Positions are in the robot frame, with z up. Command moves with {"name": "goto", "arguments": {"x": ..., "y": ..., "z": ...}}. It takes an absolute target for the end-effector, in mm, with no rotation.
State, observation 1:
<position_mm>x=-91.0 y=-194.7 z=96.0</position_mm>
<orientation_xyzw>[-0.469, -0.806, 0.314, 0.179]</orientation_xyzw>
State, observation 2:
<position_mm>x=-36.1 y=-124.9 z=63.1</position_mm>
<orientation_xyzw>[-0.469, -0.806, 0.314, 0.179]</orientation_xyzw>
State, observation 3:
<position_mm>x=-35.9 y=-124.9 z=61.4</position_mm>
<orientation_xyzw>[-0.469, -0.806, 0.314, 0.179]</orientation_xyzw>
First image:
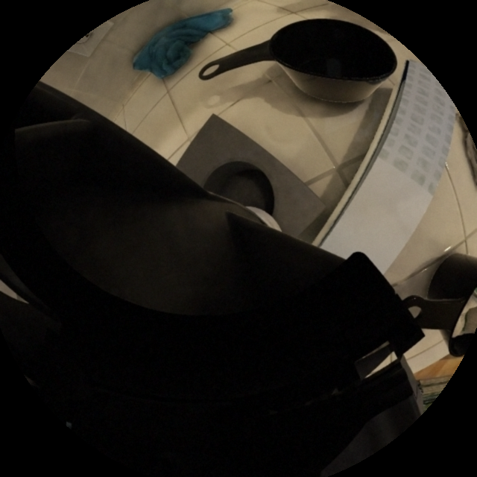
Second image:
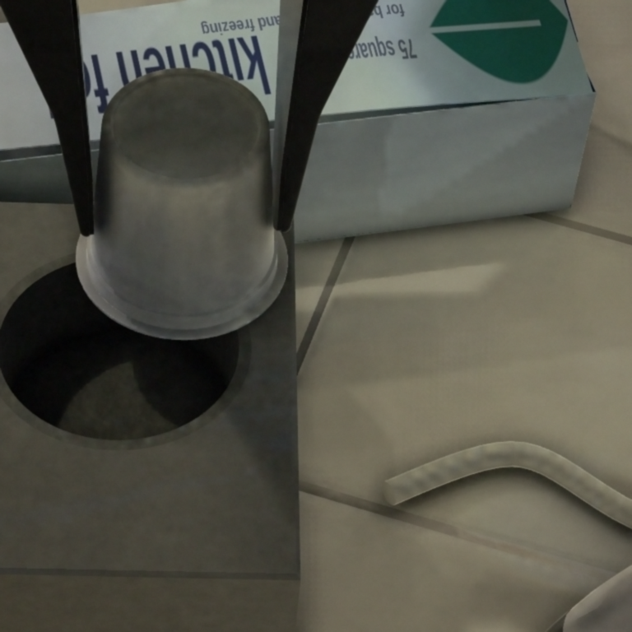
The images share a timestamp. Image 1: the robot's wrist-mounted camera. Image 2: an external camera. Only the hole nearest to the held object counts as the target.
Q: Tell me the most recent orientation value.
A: [-0.469, -0.806, 0.314, 0.179]
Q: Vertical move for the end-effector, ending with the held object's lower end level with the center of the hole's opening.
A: {"name": "goto", "arguments": {"x": -35.9, "y": -124.9, "z": 60.8}}
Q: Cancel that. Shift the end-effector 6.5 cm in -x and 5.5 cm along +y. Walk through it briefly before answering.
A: Now at x=-35.9 y=-124.9 z=61.4
Move by x=-65.0 y=55.0 z=0.0
x: -35.9 - 65.0 = -100.9
y: -124.9 + 55.0 = -69.9
z: 61.4 + 0.0 = 61.4
=> {"name": "goto", "arguments": {"x": -100.9, "y": -69.9, "z": 61.4}}
